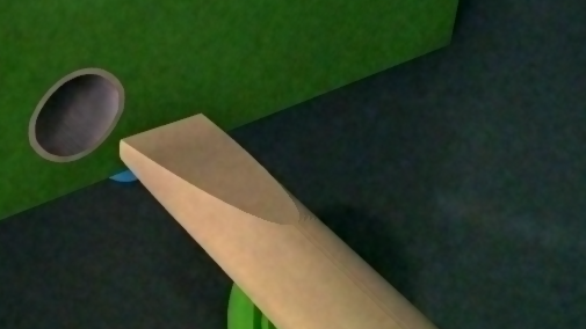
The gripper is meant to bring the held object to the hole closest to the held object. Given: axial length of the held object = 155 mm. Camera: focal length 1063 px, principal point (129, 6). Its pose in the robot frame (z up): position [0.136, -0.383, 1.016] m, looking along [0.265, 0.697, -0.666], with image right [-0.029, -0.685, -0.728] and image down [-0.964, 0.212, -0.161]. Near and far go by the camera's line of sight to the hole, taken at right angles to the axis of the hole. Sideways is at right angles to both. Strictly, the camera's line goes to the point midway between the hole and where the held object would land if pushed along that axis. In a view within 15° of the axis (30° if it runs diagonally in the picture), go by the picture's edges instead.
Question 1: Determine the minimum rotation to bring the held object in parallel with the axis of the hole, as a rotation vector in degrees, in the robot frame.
[4, -3, 2]
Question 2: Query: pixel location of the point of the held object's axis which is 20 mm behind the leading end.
(243, 217)
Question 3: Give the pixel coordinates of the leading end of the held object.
(159, 133)
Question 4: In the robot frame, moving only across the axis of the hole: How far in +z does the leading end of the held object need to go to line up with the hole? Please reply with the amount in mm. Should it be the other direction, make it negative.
3.1
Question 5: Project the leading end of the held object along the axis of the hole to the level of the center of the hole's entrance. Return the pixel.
(105, 90)
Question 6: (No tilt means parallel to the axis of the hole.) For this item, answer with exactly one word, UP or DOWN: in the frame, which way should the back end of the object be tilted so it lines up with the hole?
UP
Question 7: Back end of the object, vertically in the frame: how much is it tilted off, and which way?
4°, down
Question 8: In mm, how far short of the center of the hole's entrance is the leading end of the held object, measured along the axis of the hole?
13.3 mm
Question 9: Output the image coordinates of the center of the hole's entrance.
(77, 115)
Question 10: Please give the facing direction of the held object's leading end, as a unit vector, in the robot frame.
[0.62, 0.78, -0.09]
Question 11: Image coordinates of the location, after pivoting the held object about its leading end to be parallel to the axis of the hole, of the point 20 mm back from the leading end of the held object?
(255, 211)
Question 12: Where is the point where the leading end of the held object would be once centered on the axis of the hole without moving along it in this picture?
(130, 161)
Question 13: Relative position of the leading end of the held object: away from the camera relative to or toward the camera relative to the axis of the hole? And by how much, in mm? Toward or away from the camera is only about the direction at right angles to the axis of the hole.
Away, 1.0 mm
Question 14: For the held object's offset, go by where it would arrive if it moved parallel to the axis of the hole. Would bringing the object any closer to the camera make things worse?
No
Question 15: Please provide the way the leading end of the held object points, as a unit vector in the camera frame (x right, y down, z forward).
[-0.49, -0.42, 0.76]
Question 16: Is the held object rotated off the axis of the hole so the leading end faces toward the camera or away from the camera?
Away
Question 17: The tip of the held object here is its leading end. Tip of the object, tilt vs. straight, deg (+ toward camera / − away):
-4°
